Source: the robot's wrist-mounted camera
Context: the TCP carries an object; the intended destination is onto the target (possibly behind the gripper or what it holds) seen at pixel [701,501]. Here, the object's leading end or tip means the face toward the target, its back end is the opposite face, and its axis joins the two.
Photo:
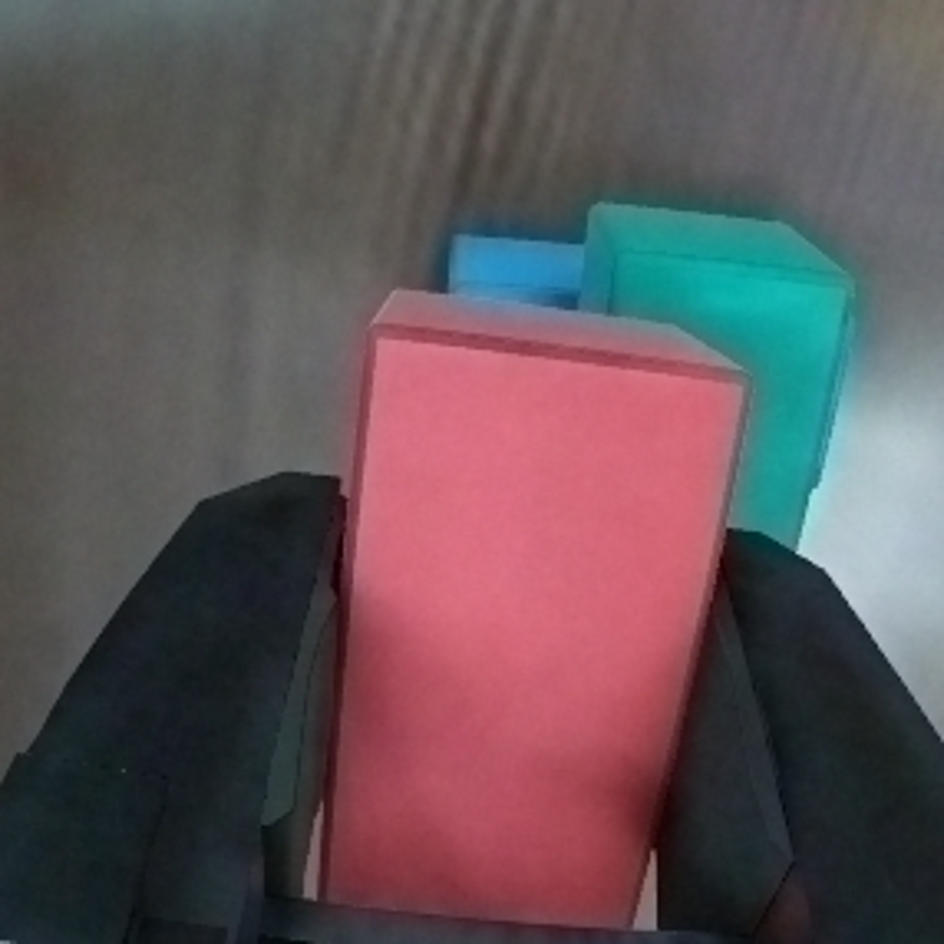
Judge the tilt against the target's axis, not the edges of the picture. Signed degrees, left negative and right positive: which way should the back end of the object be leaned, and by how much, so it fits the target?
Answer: -3.0°
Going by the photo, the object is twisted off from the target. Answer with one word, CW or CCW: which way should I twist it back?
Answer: CCW
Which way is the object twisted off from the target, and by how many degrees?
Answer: Clockwise, 3.3°
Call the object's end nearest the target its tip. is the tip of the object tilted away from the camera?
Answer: yes
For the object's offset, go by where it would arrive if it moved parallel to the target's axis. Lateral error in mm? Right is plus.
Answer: -25.1 mm
